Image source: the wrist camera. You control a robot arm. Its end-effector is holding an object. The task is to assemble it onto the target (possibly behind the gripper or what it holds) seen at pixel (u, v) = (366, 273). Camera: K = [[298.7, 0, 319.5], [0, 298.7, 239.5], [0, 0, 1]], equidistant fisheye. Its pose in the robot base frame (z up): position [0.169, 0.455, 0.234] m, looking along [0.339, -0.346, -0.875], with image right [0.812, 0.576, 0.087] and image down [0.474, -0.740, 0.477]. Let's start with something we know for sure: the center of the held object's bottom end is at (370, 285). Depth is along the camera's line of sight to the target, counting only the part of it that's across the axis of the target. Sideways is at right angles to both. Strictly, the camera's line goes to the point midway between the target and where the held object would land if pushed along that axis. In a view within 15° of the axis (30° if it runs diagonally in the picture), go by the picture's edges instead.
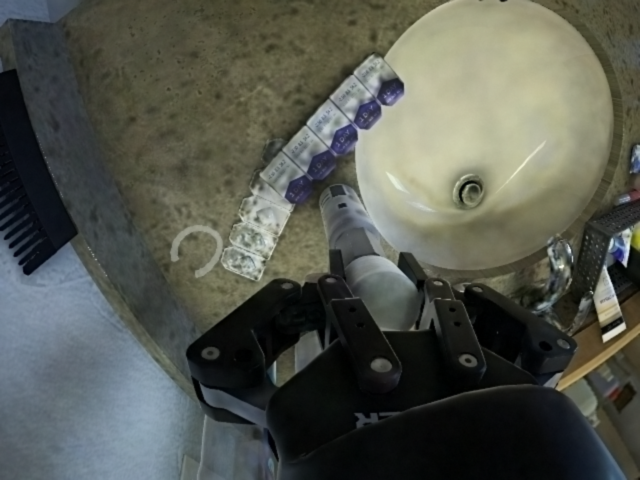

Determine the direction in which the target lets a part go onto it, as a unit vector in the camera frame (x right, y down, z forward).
[-0.09, -0.48, 0.87]
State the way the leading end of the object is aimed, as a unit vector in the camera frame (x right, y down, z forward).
[0.01, -0.14, 0.99]
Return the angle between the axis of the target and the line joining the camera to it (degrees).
37.7 degrees
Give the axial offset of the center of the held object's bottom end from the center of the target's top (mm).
13.8 mm
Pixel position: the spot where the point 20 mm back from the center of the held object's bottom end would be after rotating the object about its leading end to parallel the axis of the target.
(379, 309)
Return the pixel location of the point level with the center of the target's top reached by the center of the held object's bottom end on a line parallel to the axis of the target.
(365, 271)
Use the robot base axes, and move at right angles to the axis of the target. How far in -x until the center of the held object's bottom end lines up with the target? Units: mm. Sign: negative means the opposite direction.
-2.0
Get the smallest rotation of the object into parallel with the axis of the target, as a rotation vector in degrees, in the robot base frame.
[14, 16, 0]
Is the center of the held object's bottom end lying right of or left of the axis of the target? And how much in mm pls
Left, 0.3 mm
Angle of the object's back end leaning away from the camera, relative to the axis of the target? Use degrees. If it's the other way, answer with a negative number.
-21.2
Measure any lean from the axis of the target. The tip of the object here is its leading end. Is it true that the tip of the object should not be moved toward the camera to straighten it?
No
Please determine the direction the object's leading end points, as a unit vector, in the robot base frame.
[0.28, -0.23, -0.93]
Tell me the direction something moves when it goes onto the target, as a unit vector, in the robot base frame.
[0.00, 0.00, -1.00]
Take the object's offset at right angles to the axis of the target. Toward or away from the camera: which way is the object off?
Toward the camera
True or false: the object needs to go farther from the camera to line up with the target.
True
